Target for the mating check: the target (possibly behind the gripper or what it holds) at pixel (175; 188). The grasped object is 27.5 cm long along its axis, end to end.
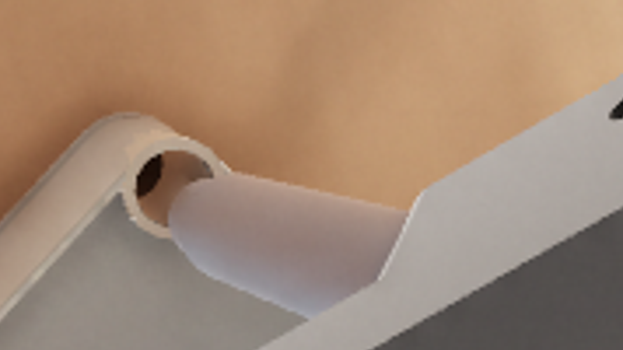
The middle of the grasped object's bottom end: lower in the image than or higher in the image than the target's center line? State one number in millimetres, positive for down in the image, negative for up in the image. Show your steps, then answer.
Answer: Leading end at [208, 218], target at [175, 188]
Gap along the axis ≈ 20.2 mm
Pushed straight in, it lands at [188, 208]
Its miss has a component of 20.6 px down in the image
Scale that way ≈ 6.13 px/mm
Offset = 20.6 / 6.13 = 3.4 mm
=> 3.4
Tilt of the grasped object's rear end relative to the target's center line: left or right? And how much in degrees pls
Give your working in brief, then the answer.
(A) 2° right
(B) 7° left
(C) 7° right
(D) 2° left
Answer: Leading end at [208, 218]
50 mm back along its center line: [282, 242]
If it were straight, that would be at [269, 249]
The difference has a component of 12.8 px right
At about 7.32 px/mm, that's 12.8 / 7.32 = 1.7 mm
Its rear end leans asin(1.7 / 50) = 2° that way, so its leading end points left
=> A
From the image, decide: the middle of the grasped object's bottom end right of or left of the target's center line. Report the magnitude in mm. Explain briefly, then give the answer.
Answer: Leading end at [208, 218], target at [175, 188]
Gap along the axis ≈ 20.2 mm
Pushed straight in, it lands at [188, 208]
Its miss has a component of 12.4 px right
Scale that way ≈ 6.22 px/mm
Offset = 12.4 / 6.22 = 2.0 mm
=> right, 2.0 mm
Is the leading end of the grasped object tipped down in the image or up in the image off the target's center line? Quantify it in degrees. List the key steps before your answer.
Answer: Leading end at [208, 218]
50 mm back along its center line: [282, 242]
If it were straight, that would be at [269, 249]
The difference has a component of 6.4 px up in the image
At about 7.31 px/mm, that's 6.4 / 7.31 = 0.9 mm
Its rear end leans asin(0.9 / 50) = 1° that way, so its leading end points down in the image
=> down, 1°
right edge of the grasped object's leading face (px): [249, 217]
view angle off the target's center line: 10°
